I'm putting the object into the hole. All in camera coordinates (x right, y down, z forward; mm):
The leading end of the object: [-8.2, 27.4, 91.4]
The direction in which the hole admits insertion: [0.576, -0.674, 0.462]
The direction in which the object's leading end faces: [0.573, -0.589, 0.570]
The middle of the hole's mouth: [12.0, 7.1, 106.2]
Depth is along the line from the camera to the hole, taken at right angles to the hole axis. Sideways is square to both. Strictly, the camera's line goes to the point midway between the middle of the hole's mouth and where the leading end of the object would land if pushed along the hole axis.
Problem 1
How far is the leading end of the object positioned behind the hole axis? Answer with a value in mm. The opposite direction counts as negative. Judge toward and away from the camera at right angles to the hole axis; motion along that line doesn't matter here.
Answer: -0.2
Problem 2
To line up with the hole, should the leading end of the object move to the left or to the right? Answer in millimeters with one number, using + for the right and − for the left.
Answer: 2.2
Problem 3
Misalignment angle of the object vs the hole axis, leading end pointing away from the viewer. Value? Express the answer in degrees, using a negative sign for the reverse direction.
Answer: 8
